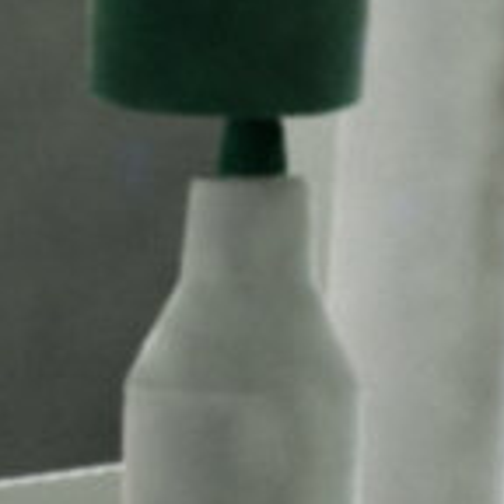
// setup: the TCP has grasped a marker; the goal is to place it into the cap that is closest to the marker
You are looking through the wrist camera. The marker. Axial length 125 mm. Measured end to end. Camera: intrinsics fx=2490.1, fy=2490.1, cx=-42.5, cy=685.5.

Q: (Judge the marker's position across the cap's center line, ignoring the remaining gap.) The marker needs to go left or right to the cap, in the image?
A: Left

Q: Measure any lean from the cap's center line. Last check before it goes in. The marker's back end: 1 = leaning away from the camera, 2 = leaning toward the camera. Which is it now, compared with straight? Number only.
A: 2

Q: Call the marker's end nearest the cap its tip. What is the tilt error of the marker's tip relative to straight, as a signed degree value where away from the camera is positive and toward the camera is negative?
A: +8°

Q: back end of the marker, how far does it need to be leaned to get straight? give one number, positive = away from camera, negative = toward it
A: +8°
